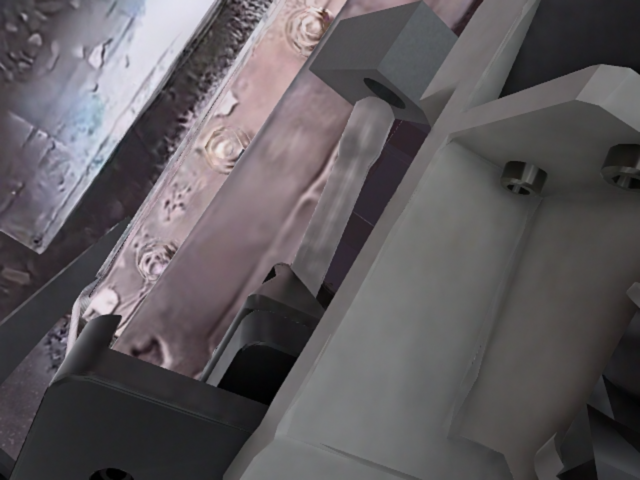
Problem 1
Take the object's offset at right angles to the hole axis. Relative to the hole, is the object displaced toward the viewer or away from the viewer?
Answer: Away from the viewer

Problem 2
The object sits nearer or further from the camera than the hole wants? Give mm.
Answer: Further, 4.1 mm.

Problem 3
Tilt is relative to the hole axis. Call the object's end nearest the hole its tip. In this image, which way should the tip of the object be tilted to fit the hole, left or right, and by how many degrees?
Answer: Right, 11 degrees

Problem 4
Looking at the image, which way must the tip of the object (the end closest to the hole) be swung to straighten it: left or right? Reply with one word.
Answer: right

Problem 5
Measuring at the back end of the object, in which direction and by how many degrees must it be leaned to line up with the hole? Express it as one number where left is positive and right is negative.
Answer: +11°

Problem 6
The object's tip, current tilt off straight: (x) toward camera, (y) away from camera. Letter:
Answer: y

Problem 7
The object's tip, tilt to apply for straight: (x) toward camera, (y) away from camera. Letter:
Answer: x
